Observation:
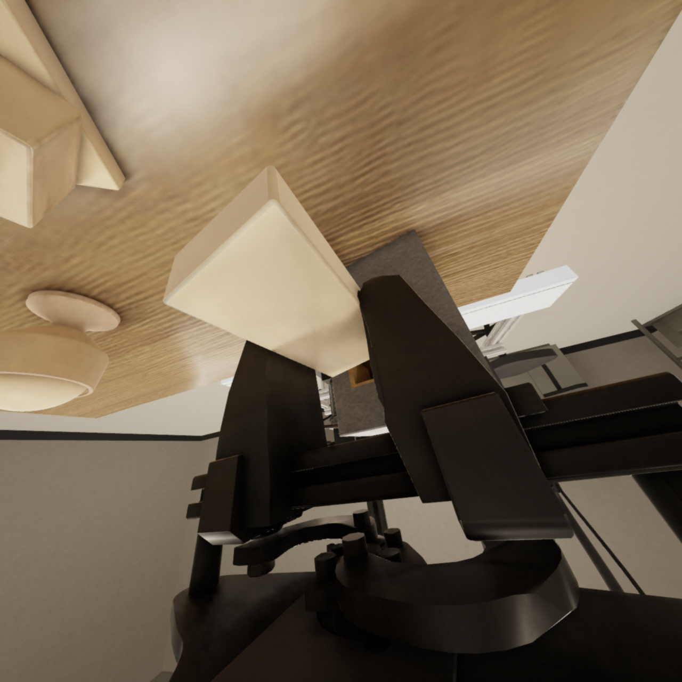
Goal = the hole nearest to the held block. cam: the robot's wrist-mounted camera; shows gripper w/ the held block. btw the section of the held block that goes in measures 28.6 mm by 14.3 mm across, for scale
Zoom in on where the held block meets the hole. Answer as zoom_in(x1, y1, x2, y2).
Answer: zoom_in(140, 160, 480, 500)
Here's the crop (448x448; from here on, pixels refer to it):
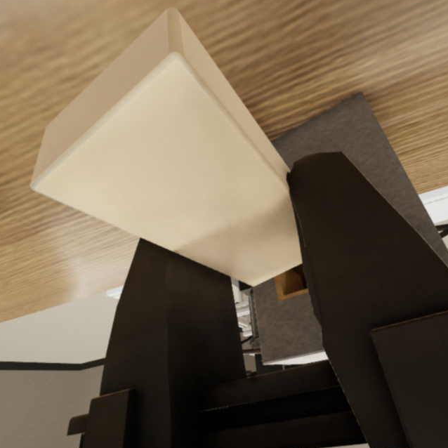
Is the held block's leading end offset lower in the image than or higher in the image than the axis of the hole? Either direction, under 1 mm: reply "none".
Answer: lower
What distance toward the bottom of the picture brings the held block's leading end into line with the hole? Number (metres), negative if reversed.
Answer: -0.0037
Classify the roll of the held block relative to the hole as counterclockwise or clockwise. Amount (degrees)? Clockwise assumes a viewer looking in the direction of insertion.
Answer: counterclockwise, 8°
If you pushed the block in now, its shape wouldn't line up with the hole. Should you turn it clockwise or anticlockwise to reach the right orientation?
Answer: Turn it clockwise.
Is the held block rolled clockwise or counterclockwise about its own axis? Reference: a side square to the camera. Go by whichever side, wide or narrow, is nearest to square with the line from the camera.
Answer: clockwise
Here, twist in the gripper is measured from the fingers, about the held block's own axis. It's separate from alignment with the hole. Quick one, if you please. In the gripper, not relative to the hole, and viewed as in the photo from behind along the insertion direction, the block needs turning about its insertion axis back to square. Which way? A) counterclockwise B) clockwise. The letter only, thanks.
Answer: B
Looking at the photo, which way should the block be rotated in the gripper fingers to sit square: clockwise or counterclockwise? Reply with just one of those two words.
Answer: clockwise
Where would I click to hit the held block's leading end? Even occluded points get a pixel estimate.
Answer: (286, 249)
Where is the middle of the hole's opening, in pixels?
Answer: (313, 265)
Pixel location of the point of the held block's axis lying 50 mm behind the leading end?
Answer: (160, 147)
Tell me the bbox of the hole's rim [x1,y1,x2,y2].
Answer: [276, 234, 357, 295]
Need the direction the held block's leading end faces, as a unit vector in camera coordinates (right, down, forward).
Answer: [0.48, 0.37, 0.80]
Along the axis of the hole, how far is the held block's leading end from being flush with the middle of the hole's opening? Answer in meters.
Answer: 0.0293 m
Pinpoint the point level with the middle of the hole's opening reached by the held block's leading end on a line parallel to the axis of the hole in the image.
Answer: (316, 273)
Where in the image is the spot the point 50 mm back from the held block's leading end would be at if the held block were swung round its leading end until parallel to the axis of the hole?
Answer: (159, 148)
